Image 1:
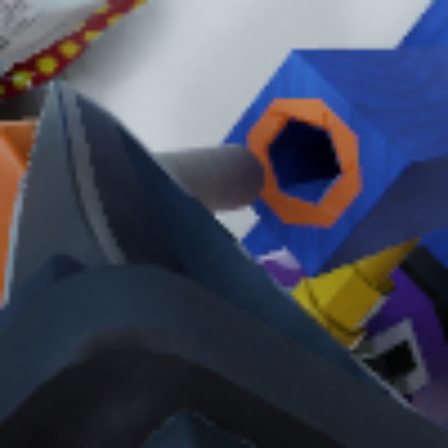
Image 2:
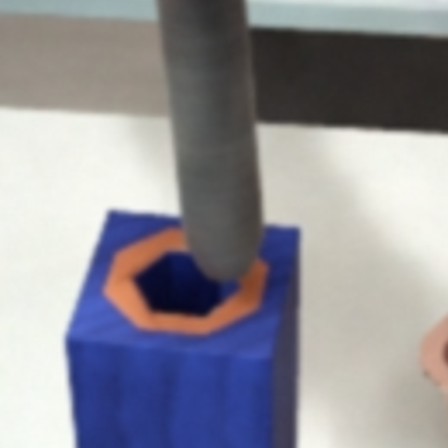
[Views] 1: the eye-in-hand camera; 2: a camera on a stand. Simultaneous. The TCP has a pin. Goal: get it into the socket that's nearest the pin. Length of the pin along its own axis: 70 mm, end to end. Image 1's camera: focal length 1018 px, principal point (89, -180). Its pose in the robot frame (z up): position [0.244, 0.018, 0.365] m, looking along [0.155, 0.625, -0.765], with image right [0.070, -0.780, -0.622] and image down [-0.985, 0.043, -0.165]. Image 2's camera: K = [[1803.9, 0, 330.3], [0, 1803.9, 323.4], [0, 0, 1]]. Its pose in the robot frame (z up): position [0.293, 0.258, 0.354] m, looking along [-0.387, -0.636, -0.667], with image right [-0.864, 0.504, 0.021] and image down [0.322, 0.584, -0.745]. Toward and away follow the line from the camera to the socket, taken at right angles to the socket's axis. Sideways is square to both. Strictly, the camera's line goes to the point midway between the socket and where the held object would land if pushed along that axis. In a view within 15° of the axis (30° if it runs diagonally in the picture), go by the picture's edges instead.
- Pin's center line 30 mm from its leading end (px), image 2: (206, 58)
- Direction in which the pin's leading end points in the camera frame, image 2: [0.04, 0.77, 0.64]
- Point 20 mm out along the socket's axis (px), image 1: (240, 172)
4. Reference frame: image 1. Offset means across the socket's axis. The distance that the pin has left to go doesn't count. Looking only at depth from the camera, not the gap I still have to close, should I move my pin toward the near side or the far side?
Toward the near side.
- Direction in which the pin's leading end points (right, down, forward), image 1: [0.57, 0.20, 0.79]
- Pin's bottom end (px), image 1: (248, 173)
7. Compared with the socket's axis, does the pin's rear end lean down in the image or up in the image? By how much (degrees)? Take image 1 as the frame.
Up, 1°
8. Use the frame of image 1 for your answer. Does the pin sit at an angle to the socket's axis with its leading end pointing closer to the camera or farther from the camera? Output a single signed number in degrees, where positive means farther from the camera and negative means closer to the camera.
4
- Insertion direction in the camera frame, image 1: [0.62, 0.16, 0.77]
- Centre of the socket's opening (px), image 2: (186, 279)
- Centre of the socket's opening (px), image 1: (302, 160)
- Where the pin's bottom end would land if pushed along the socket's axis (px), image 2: (228, 302)
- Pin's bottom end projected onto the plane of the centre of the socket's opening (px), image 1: (266, 170)
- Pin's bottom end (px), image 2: (227, 266)
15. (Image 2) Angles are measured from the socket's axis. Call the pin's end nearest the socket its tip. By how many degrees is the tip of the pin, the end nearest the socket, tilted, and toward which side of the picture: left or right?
3° to the right
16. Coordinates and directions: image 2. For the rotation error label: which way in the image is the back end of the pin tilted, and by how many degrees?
Left, 3°
